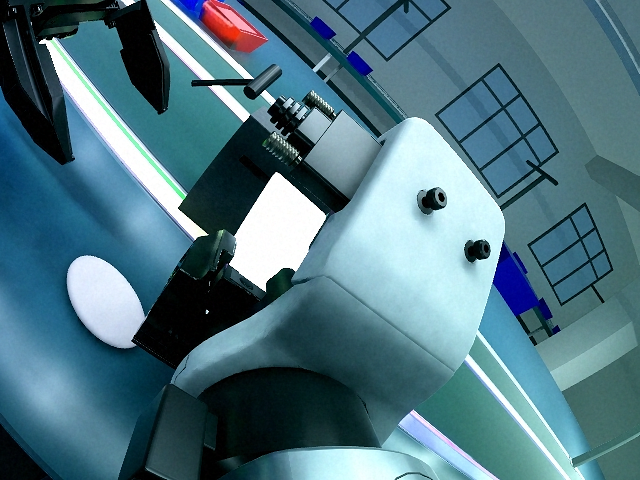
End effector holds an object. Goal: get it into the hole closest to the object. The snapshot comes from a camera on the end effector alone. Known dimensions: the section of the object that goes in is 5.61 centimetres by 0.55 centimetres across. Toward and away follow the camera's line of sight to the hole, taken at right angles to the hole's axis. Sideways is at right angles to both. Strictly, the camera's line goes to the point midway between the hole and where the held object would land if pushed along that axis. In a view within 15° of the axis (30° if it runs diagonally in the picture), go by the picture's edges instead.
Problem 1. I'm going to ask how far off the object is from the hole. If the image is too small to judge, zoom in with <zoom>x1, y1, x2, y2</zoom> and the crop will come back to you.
<zoom>160, 110, 390, 340</zoom>
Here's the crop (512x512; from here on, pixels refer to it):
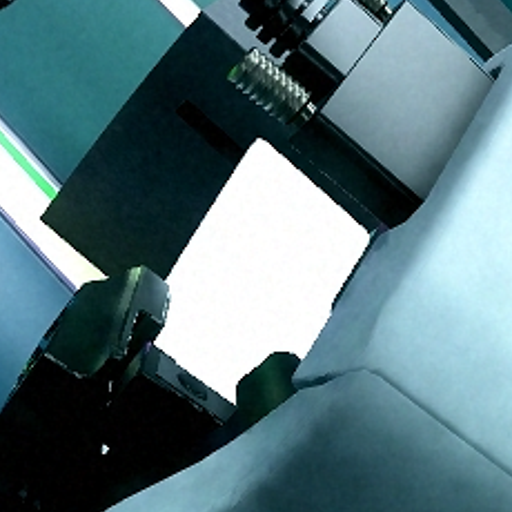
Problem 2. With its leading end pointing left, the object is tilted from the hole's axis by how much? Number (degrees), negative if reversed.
0
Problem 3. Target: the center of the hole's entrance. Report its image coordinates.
[236, 155]
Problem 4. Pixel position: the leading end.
[311, 189]
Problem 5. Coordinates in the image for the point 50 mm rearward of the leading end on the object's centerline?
[283, 258]
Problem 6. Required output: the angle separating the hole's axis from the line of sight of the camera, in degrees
29 deg
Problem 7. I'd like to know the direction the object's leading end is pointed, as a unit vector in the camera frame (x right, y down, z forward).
[0.13, -0.55, 0.83]
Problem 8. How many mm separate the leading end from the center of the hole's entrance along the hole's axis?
7.9 mm
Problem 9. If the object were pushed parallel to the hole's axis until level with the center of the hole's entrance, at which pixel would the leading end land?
[315, 180]
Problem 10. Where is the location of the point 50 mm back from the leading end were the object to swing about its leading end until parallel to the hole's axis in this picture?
[282, 258]
